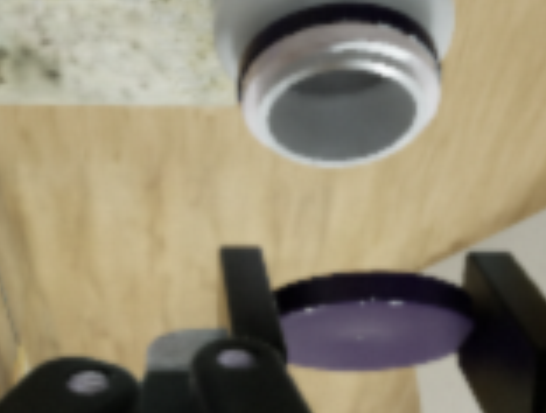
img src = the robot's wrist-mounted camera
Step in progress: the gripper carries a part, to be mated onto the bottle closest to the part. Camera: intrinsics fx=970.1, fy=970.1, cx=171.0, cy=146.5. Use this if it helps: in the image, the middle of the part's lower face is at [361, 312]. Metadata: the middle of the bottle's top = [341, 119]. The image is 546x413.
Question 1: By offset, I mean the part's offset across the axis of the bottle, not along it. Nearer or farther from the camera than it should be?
farther

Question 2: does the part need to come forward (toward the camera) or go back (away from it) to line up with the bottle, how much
forward, 8 mm

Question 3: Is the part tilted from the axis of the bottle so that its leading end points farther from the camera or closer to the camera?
closer

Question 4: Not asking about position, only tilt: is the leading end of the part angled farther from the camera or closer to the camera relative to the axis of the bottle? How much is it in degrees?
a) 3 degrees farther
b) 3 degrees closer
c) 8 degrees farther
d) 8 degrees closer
d
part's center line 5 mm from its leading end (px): [363, 340]
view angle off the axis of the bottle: 51 degrees

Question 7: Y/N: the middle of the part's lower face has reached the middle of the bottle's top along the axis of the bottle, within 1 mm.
no
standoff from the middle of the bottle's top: 37 mm
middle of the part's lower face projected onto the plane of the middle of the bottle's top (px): [343, 144]
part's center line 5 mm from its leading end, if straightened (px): [364, 338]
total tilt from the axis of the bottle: 8 degrees
